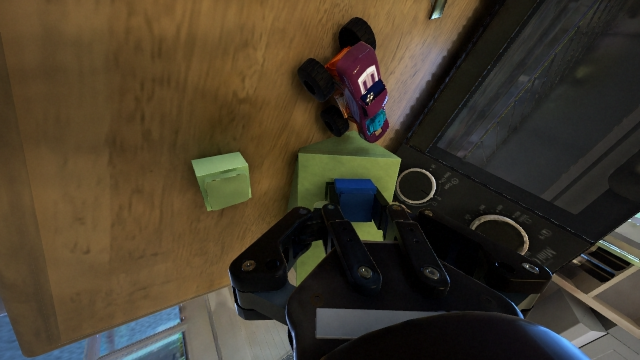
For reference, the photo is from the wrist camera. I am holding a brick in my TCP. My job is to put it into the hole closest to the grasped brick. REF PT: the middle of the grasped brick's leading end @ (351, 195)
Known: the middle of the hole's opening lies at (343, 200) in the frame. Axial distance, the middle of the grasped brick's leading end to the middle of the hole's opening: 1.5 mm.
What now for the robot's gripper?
Turn the brick 2° clockwise, as seen from its tail end. Move the brick 8.1 mm left and 4.1 mm away from the camera. Then slide it straight in.
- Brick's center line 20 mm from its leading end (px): (355, 205)
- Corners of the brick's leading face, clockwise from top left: (334, 178), (370, 178), (366, 210), (332, 210)
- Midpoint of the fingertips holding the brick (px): (351, 195)
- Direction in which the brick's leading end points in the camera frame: [-0.01, -0.37, 0.93]
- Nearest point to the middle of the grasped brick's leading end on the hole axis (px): (343, 201)
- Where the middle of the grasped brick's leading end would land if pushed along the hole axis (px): (350, 194)
